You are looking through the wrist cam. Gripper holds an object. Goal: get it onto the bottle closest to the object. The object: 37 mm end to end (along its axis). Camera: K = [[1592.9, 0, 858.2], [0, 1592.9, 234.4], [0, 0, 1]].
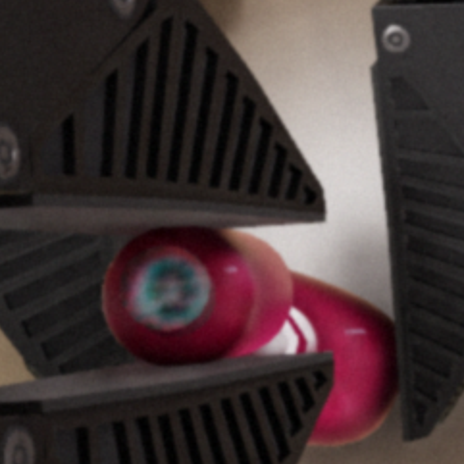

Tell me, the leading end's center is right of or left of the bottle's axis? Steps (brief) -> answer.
Leading end at [227, 293], bottle at [254, 346]
Gap along the axis ≈ 31.1 mm
Pushed straight on, it lands at [269, 306]
Its miss has a component of 13.7 px right
Scale that way ≈ 6.55 px/mm
Offset = 13.7 / 6.55 = 2.1 mm
=> right

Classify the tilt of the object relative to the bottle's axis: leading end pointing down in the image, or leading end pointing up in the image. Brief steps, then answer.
Leading end at [227, 293]
30 mm back along its center line: [183, 295]
If it were straight, that would be at [174, 276]
The difference has a component of 18.9 px down in the image
At about 8.13 px/mm, that's 18.9 / 8.13 = 2.3 mm
Its tail end leans asin(2.3 / 30) = 4° that way, so its leading end points up in the image
=> up

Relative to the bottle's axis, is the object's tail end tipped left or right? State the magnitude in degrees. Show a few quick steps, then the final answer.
Leading end at [227, 293]
30 mm back along its center line: [183, 295]
If it were straight, that would be at [174, 276]
The difference has a component of 10.3 px right
At about 8.6 px/mm, that's 10.3 / 8.6 = 1.2 mm
Its tail end leans asin(1.2 / 30) = 2° that way, so its leading end points left
=> 2° right

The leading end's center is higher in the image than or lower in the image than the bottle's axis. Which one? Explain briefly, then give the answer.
Leading end at [227, 293], bottle at [254, 346]
Gap along the axis ≈ 31.1 mm
Pushed straight on, it lands at [269, 306]
Its miss has a component of 39.5 px up in the image
Scale that way ≈ 6.25 px/mm
Offset = 39.5 / 6.25 = 6.3 mm
=> higher
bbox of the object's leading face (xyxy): [159, 230, 293, 357]
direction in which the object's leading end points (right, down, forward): [-0.21, 0.03, 0.98]
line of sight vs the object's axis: 10°
